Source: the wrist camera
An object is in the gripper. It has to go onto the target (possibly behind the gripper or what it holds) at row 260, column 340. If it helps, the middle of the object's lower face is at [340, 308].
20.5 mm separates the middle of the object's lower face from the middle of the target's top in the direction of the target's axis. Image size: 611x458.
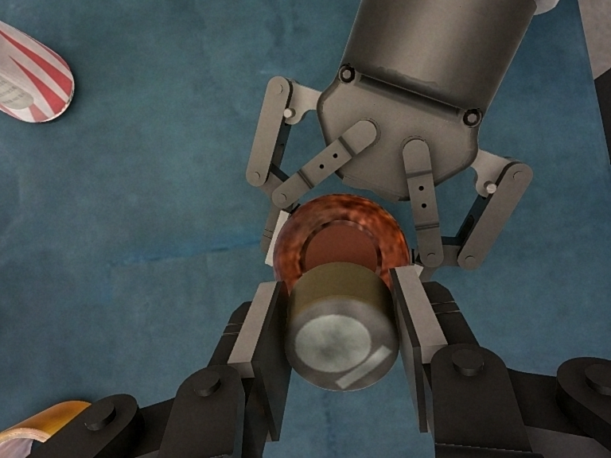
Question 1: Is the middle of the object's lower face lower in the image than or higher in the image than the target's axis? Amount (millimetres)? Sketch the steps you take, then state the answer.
Leading end at [340, 308], target at [340, 260]
Gap along the axis ≈ 20.5 mm
Pushed straight on, it lands at [339, 301]
Its miss has a component of 41.6 px down in the image
Scale that way ≈ 2.9 px/mm
Offset = 41.6 / 2.9 = 14.3 mm
Final answer: 14.3 mm lower
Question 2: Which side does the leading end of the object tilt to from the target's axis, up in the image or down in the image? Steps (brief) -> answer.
Leading end at [340, 308]
10 mm back along its center line: [340, 329]
If it were straight, that would be at [340, 312]
The difference has a component of 17.1 px down in the image
At about 3.8 px/mm, that's 17.1 / 3.8 = 4.5 mm
Its tail end leans asin(4.5 / 10) = 27° that way, so its leading end points up in the image
Final answer: Up
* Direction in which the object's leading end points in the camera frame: [0.07, -0.37, 0.93]
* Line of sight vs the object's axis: 33°
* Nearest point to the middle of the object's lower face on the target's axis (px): [341, 259]
